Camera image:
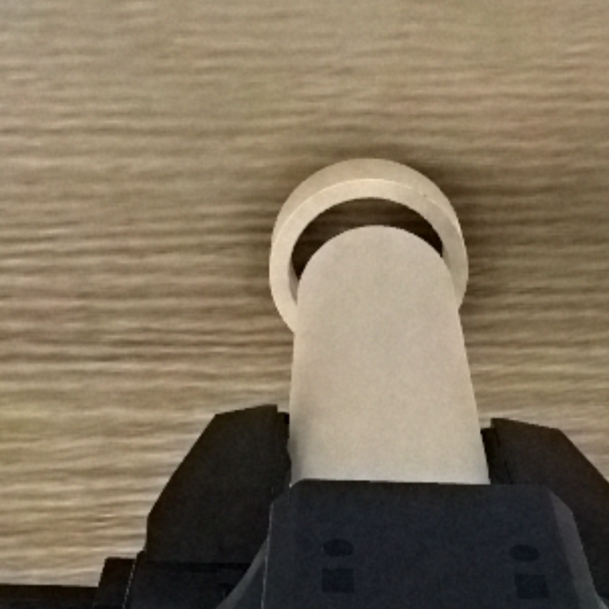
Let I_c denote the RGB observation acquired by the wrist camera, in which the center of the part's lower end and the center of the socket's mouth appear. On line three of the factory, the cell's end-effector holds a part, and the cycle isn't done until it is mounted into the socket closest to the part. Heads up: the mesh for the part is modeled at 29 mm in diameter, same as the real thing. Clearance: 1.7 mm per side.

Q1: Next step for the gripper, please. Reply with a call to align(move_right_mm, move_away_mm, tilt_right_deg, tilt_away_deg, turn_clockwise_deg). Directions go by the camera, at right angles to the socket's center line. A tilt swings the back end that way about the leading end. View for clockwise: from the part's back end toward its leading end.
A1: align(-1.0, 5.3, 1, -1, 0)
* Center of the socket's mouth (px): [368, 274]
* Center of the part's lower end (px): [375, 298]
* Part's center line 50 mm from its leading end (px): [383, 431]
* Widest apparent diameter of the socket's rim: 161 px
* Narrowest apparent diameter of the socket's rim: 147 px
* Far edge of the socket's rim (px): [374, 347]
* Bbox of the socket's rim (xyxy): [289, 198, 448, 346]
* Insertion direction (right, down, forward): [-0.01, -0.39, 0.92]
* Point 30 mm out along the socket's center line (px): [373, 334]
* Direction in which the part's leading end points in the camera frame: [0.00, -0.40, 0.92]
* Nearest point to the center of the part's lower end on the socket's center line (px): [372, 325]
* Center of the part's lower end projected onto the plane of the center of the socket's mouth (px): [371, 249]
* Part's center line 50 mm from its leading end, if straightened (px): [387, 427]
